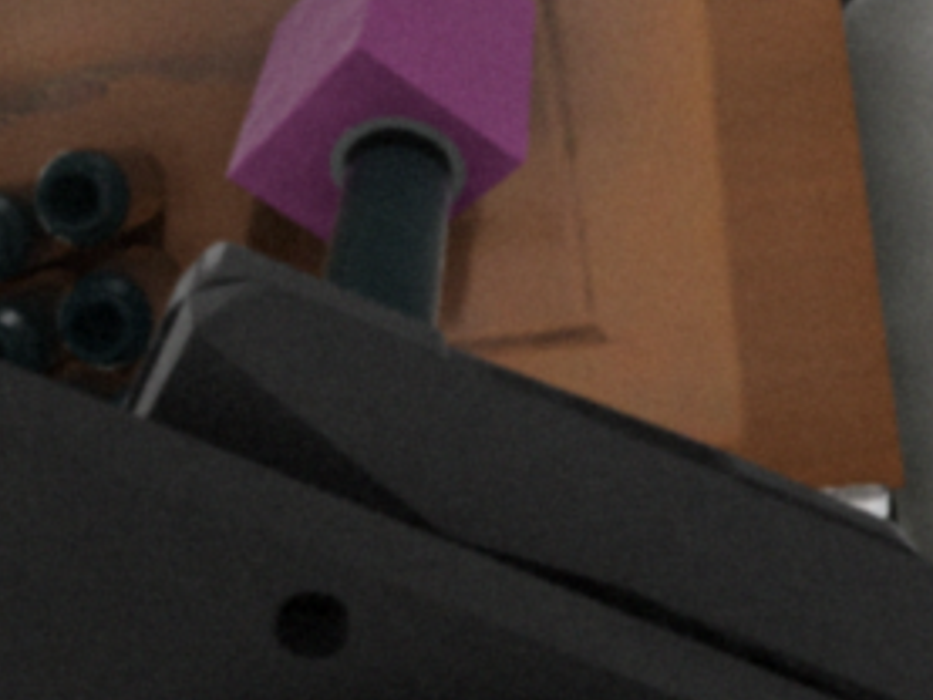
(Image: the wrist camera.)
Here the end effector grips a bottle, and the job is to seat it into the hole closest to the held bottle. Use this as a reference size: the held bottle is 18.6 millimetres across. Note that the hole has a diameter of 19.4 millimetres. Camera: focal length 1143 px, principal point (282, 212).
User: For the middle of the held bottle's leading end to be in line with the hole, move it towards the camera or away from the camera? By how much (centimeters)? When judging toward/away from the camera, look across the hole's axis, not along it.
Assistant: away, 0.06 cm
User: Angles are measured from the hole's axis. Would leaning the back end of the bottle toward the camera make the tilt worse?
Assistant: Yes
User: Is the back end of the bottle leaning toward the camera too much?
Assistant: Yes
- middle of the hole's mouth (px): (397, 170)
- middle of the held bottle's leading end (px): (396, 187)
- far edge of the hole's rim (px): (390, 210)
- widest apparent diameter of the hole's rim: 110 px
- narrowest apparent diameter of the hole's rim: 82 px
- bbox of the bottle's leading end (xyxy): [342, 143, 450, 229]
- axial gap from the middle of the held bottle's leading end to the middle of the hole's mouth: 0.51 cm
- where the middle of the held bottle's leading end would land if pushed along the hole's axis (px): (399, 168)
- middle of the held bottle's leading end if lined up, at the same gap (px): (393, 189)
